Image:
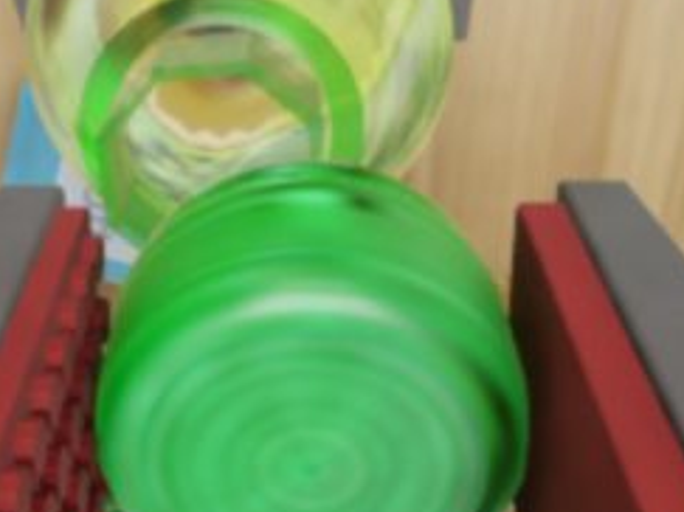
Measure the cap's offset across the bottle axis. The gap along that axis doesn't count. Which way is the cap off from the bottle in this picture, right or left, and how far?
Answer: Right, 9.4 mm

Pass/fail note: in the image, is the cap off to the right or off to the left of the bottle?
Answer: Off to the right

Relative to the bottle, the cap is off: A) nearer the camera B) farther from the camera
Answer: B

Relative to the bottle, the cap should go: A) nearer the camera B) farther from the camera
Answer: A

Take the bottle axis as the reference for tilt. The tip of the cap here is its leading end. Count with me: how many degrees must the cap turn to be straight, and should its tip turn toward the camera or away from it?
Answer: 10 degrees, away from the camera.

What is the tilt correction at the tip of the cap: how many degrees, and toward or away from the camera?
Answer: 10° away from the camera
